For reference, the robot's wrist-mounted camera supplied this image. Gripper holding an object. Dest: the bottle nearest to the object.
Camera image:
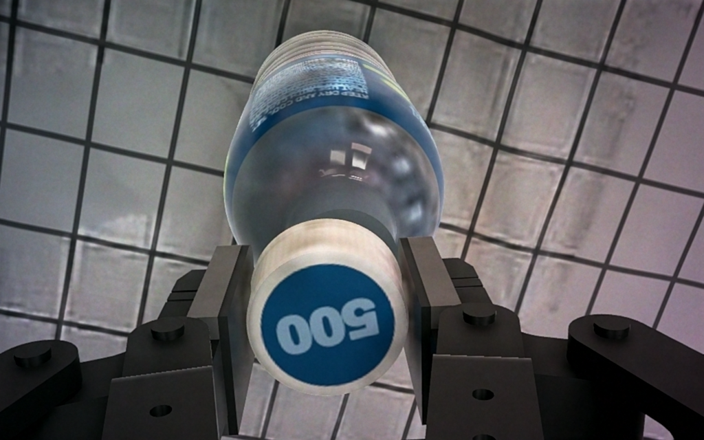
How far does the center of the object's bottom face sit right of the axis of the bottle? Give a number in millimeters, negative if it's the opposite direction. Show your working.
Leading end at (327, 290), bottle at (342, 261)
Gap along the axis ≈ 14.9 mm
Pushed straight on, it lands at (325, 262)
Its miss has a component of 17.5 px left
Scale that way ≈ 4.46 px/mm
Offset = 17.5 / 4.46 = 3.9 mm
Answer: -3.9

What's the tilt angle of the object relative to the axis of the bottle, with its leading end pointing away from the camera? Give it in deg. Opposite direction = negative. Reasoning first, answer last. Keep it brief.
If it were straight, the object would be seen about 25° from end-on
It's seen about 23° from end-on
Its back end leans 25 - 23 = 2° towards the camera, so its leading end points away from the camera
Answer: 2

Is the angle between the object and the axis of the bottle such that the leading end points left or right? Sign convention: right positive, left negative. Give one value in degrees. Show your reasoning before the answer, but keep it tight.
Leading end at (327, 290)
10 mm back along its center line: (327, 310)
If it were straight, that would be at (328, 312)
The difference has a component of 0.7 px left
At about 5.17 px/mm, that's 0.7 / 5.17 = 0.1 mm
Its back end leans asin(0.1 / 10) = 1° that way, so its leading end points right
Answer: 1

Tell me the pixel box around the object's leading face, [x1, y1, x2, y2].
[250, 218, 402, 358]

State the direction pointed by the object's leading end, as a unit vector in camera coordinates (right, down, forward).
[-0.04, -0.30, 0.95]

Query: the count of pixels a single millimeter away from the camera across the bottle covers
4.1

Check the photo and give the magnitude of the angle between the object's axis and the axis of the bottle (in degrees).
2
